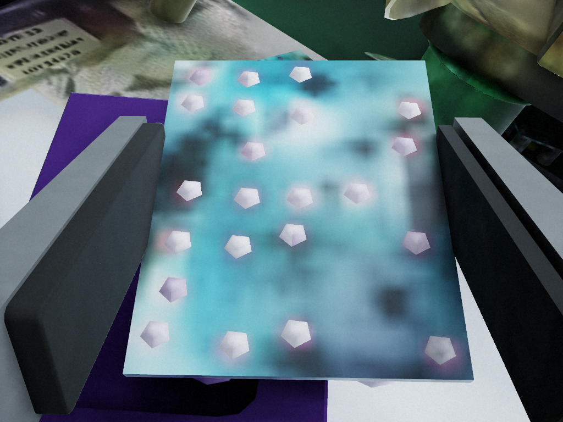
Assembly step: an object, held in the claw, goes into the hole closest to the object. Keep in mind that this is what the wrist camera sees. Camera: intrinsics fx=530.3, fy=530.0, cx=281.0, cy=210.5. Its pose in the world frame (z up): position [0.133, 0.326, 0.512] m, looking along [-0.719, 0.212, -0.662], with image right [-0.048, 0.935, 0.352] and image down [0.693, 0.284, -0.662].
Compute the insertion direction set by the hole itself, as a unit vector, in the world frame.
[-0.24, 0.29, -0.92]
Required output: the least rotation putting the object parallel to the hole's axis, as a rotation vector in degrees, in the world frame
[-3, -3, 0]
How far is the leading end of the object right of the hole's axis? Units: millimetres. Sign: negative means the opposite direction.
22.7
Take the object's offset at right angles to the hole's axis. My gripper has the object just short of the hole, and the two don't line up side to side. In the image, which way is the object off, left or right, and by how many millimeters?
Right, 22.7 mm
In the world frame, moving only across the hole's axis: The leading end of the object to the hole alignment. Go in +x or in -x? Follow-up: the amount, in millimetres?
+x, 2.9 mm
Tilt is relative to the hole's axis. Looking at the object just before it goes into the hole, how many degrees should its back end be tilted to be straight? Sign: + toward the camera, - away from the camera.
-2°
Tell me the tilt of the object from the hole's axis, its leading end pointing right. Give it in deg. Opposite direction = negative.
4
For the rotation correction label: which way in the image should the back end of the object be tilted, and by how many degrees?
Right, 4°
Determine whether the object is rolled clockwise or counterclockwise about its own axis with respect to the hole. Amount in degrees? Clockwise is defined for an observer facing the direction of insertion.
counterclockwise, 2°
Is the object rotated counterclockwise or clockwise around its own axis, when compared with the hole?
counterclockwise
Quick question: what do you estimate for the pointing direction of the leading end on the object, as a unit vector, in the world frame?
[-0.28, 0.35, -0.90]
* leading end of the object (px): (296, 244)
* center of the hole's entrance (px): (167, 267)
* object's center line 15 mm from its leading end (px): (296, 199)
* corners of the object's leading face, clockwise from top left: (209, 132), (388, 135), (409, 392), (177, 384)
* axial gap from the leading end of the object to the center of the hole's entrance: 6.3 mm
